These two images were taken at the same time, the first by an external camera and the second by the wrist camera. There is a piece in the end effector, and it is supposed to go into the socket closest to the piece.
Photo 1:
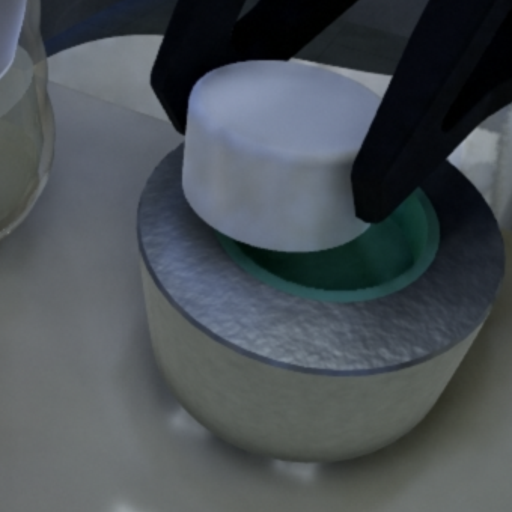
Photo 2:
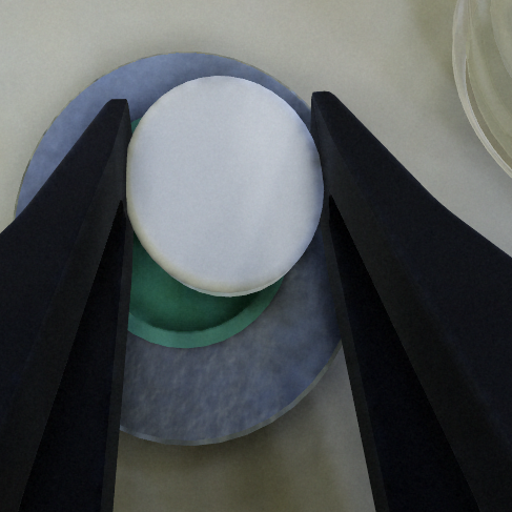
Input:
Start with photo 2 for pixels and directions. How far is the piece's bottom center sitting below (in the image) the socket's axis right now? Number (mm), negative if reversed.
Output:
-3.2
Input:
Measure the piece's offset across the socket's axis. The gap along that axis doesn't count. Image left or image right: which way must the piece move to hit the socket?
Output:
Image left
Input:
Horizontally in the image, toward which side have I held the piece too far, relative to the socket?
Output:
The right.
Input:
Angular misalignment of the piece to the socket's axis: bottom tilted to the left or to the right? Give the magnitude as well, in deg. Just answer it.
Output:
0 degrees
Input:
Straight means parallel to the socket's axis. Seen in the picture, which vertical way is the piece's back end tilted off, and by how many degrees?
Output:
Down, 5°
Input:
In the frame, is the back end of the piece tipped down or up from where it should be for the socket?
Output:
down
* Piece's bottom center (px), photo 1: (281, 185)
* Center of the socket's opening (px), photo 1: (327, 210)
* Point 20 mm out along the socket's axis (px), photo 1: (348, 103)
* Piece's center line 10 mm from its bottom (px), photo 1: (290, 130)
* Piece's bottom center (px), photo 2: (223, 189)
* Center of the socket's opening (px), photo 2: (182, 215)
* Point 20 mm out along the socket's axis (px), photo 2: (172, 186)
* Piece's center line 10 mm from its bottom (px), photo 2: (222, 179)
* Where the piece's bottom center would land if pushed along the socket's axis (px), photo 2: (223, 194)
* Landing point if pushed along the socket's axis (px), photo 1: (279, 202)
